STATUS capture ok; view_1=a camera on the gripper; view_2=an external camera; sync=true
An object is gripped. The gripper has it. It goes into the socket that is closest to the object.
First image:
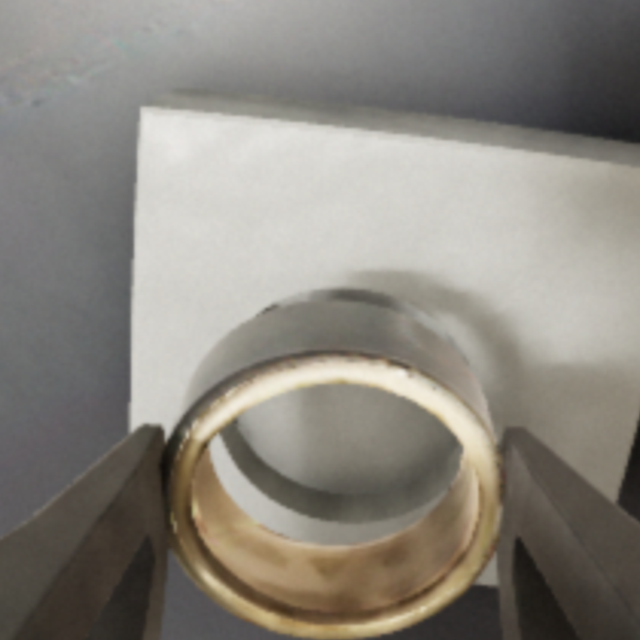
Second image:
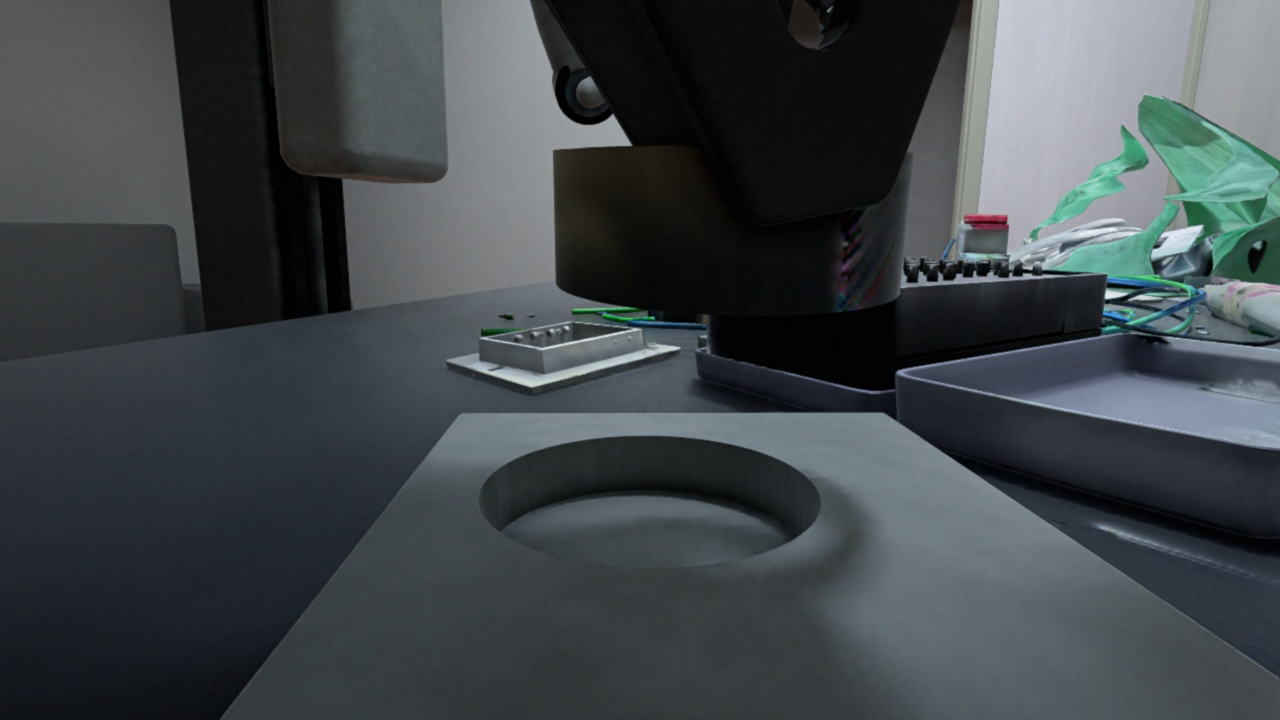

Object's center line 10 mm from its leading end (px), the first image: [334, 482]
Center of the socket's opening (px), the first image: [346, 413]
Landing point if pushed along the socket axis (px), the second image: [717, 483]
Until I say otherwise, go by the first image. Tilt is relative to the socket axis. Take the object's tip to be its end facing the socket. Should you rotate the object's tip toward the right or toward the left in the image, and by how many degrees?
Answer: Toward the right, 5°
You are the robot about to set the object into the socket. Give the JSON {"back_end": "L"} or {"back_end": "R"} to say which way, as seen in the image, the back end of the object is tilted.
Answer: {"back_end": "R"}
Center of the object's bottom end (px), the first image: [334, 445]
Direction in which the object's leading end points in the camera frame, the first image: [0.00, -0.33, 0.94]
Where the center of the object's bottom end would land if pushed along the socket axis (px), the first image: [347, 363]
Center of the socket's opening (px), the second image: [650, 485]
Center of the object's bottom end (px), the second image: [724, 280]
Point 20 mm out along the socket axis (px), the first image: [337, 471]
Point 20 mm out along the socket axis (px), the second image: [652, 345]
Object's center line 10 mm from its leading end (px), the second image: [727, 204]
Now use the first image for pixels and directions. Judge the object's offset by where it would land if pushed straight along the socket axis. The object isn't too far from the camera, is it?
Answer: No, it isn't.
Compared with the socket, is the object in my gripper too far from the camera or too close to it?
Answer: It's too close to the camera.
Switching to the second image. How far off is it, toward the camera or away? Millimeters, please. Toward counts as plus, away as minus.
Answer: -1.9 mm
